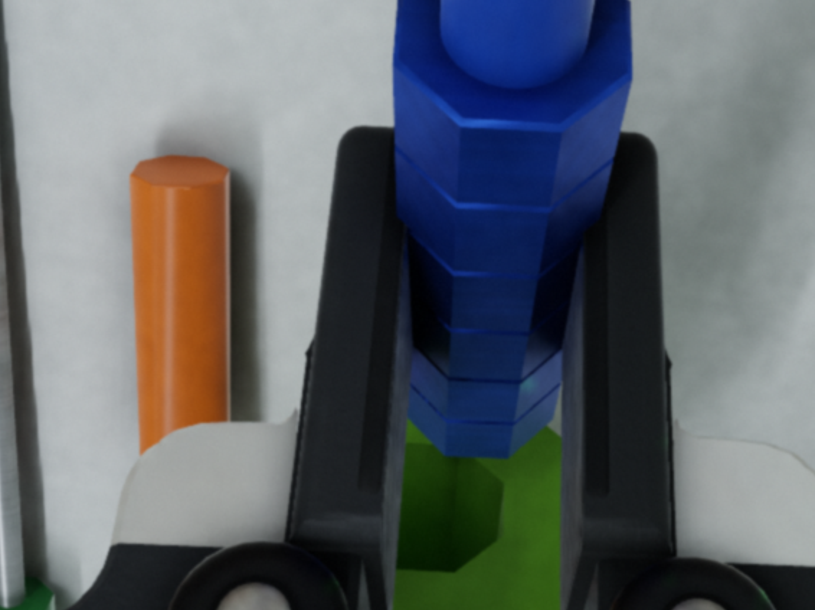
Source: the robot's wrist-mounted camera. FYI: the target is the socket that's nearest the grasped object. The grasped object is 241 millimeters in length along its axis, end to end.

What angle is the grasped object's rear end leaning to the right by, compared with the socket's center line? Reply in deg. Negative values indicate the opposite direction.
-1
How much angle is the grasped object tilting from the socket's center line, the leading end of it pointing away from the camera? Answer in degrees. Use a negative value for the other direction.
19
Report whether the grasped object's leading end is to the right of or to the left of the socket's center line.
right
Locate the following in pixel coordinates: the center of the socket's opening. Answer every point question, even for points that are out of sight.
(424, 504)
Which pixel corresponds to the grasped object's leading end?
(478, 389)
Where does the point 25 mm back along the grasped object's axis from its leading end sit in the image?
(489, 277)
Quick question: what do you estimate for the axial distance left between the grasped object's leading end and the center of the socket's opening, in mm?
20.7
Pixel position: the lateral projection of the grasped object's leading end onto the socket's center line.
(432, 385)
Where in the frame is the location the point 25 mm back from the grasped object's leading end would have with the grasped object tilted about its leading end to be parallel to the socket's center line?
(496, 210)
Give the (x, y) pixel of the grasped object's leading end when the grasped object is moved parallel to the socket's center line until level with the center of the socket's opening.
(467, 507)
